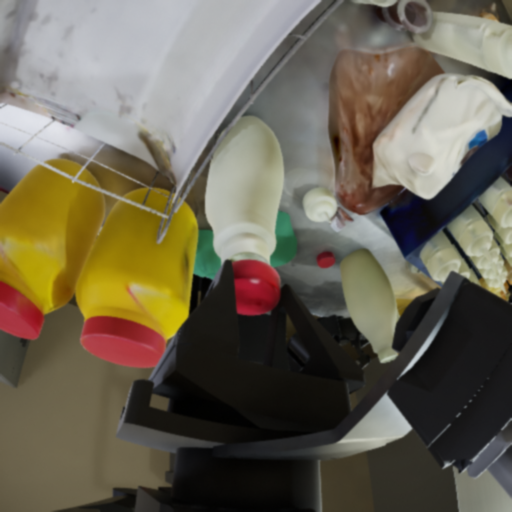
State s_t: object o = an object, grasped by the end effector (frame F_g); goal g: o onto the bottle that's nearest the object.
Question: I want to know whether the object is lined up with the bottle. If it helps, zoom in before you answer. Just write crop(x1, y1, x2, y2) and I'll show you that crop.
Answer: crop(190, 220, 300, 330)
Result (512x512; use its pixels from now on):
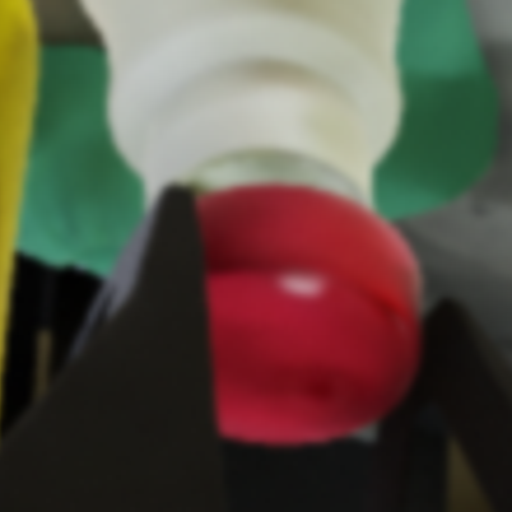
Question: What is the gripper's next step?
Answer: Swing the object's tail end 6° to the right and 6° away from the viewer, pivoting on its leading end. Move the object 2 mm to the left and 4 mm away from the viewer. Then slide it straight on.
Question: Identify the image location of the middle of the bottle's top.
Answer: (260, 227)
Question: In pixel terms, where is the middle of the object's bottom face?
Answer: (278, 285)
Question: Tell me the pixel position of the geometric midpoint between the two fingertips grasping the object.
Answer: (298, 274)
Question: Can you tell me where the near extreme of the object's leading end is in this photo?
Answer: (275, 181)
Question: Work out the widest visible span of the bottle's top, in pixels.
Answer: 227
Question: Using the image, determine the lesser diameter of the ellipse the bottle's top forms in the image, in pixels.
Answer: 144
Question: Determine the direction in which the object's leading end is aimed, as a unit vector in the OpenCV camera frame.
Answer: [0.04, -0.67, 0.74]
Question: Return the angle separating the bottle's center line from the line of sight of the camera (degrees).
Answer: 51
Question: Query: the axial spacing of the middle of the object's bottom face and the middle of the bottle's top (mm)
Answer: 14
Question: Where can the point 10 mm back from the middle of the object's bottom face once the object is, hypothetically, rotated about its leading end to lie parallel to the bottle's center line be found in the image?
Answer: (282, 346)
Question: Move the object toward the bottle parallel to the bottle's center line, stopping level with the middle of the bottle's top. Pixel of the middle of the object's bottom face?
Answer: (274, 208)
